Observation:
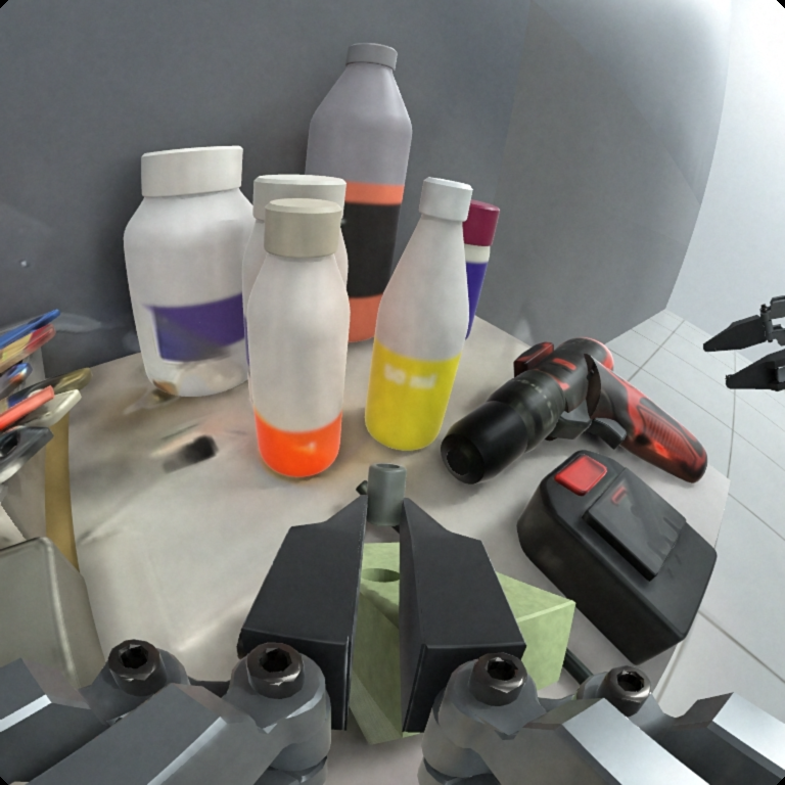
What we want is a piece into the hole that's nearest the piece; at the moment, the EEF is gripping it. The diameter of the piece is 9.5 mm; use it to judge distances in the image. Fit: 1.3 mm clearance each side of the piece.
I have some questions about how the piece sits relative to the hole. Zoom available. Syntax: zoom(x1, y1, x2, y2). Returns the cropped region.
zoom(270, 430, 480, 640)
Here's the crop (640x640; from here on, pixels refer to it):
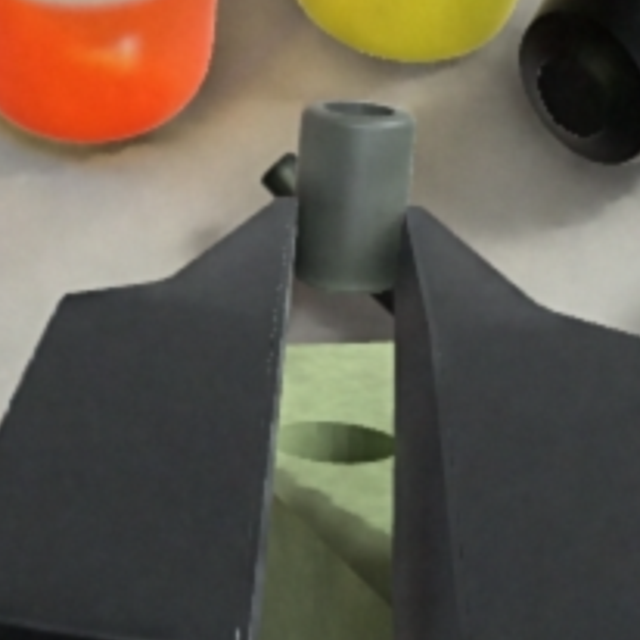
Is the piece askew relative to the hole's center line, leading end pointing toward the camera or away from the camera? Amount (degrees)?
9° away
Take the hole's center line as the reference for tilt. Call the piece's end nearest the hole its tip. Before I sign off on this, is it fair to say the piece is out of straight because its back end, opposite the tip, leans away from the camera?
No
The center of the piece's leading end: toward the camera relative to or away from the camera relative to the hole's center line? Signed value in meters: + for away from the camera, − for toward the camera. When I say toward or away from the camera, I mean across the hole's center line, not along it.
-0.005
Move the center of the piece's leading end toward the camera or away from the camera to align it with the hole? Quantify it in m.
0.005 m away
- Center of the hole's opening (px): (333, 441)
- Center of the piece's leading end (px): (344, 277)
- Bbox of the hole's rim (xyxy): [266, 421, 400, 464]
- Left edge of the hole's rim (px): (266, 435)
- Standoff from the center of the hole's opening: 0.017 m
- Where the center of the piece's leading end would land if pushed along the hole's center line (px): (330, 459)
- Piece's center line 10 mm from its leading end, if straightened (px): (353, 161)
